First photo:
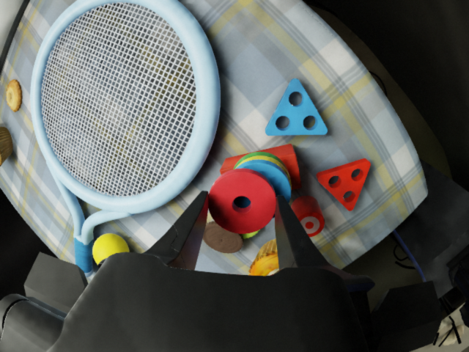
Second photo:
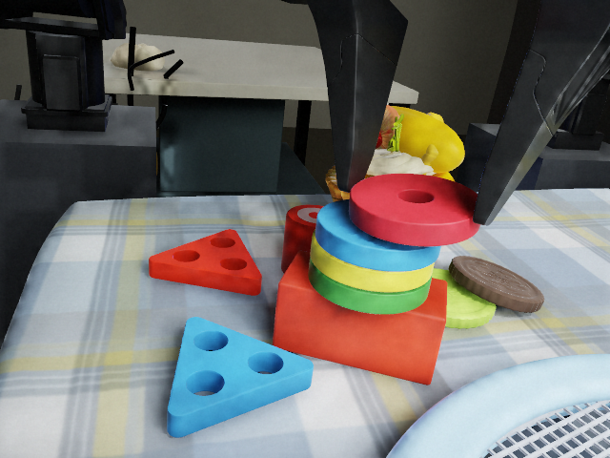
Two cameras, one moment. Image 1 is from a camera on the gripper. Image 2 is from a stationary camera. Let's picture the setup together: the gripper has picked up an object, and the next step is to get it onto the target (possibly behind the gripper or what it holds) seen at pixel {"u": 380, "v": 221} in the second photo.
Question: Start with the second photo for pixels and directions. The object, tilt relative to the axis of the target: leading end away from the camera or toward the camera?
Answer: Away

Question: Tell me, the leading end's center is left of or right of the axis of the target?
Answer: Right

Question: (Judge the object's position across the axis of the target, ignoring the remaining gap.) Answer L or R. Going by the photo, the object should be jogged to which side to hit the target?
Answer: L
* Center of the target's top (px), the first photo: (258, 194)
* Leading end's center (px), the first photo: (242, 199)
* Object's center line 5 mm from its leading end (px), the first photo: (242, 203)
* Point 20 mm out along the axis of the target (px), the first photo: (257, 209)
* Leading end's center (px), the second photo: (413, 217)
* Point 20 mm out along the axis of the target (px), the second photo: (389, 166)
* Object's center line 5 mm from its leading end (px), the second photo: (414, 203)
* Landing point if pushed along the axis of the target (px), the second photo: (411, 227)
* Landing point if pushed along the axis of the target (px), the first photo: (242, 196)

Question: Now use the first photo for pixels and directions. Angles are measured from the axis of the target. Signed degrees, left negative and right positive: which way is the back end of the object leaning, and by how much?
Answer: +3°
